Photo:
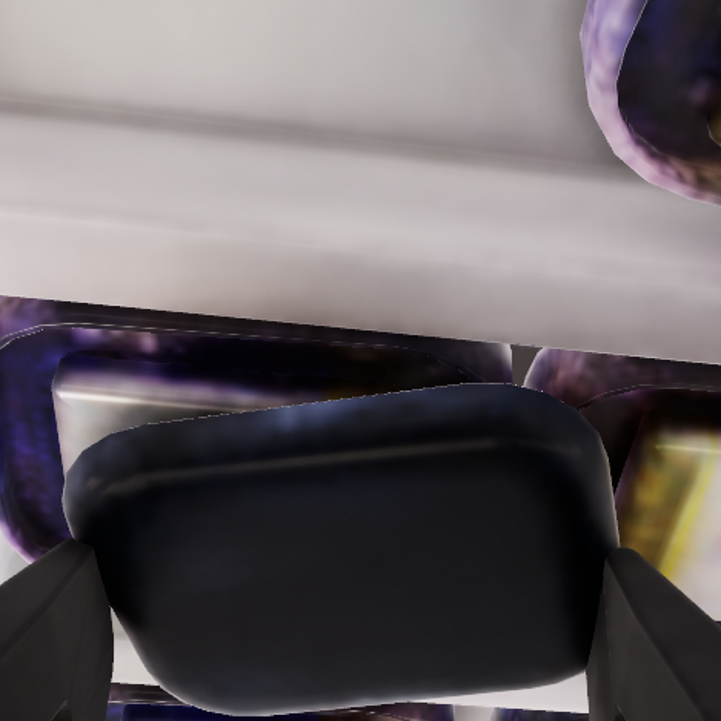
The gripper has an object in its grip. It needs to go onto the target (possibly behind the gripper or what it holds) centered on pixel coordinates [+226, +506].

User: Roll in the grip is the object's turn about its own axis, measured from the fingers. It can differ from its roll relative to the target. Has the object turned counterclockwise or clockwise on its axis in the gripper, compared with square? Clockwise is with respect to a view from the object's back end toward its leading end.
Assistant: counterclockwise
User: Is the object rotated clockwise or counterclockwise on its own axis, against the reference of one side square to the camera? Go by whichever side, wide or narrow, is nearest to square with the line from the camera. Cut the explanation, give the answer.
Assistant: counterclockwise
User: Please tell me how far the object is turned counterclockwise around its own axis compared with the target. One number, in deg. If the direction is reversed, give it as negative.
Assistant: +16.7
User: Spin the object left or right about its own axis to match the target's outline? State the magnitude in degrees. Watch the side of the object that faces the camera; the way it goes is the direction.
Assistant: right, 16.7°
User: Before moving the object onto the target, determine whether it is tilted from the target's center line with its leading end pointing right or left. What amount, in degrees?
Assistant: right, 0.7°
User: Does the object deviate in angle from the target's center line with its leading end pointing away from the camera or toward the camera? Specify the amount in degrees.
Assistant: away, 4.1°
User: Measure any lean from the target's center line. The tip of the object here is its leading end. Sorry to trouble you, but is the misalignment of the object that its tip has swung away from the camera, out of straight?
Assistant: Yes
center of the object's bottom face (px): [356, 559]
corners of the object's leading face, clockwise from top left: [25, 437], [595, 364], [636, 662], [173, 709]
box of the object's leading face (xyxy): [25, 364, 636, 709]
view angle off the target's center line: 52.2°
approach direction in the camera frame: [0.00, -0.71, 0.70]
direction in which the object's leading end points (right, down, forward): [0.00, -0.66, 0.75]
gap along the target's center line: 5 mm
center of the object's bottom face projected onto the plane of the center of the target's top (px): [359, 517]
